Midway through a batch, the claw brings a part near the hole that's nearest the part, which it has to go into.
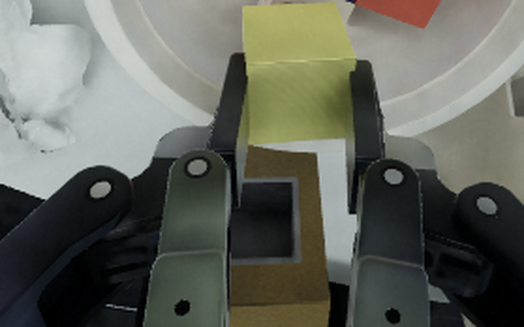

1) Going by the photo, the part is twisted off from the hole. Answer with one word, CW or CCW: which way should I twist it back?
CW

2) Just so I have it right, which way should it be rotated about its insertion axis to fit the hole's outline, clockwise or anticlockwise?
Clockwise

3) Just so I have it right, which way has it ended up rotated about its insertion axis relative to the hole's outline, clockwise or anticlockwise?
Anticlockwise

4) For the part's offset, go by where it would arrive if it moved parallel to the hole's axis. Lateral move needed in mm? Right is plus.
-13.9 mm

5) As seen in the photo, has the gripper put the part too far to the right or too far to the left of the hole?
It has put it too far to the right.

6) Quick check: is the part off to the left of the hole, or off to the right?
It's off to the right.

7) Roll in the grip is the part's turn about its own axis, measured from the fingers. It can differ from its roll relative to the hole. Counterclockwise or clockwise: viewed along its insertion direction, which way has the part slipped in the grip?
It has slipped counterclockwise in the grip.

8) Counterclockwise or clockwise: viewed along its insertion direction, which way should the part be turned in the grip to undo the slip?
It should be turned clockwise in the grip.
